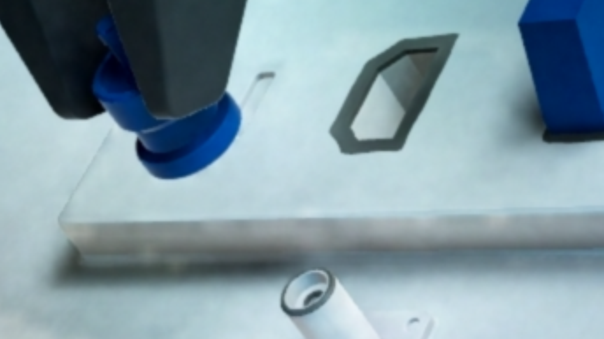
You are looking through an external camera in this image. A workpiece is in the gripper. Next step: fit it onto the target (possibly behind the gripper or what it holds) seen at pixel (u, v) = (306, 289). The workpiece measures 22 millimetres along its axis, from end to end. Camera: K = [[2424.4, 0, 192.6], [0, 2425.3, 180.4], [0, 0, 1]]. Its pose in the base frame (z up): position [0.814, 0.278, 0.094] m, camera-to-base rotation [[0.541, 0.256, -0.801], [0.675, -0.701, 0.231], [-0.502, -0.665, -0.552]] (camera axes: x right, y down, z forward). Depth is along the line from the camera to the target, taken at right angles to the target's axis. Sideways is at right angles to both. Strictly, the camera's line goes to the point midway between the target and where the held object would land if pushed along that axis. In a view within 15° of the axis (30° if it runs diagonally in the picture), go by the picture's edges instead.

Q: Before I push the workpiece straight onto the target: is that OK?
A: No. Shift the workpiece 5.4 mm towards the camera. Then guide it straight on.
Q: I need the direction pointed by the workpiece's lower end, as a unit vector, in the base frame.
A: [0.00, 0.00, -1.00]
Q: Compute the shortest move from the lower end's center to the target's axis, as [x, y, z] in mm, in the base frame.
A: [5.2, -1.5, 0.0]
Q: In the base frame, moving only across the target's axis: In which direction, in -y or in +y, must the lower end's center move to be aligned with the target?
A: -y
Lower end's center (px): (194, 141)
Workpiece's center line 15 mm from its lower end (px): (135, 61)
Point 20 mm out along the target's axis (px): (232, 190)
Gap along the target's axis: 26.2 mm
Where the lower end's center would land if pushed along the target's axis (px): (291, 270)
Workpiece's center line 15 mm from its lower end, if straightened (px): (135, 61)
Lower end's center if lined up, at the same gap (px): (209, 158)
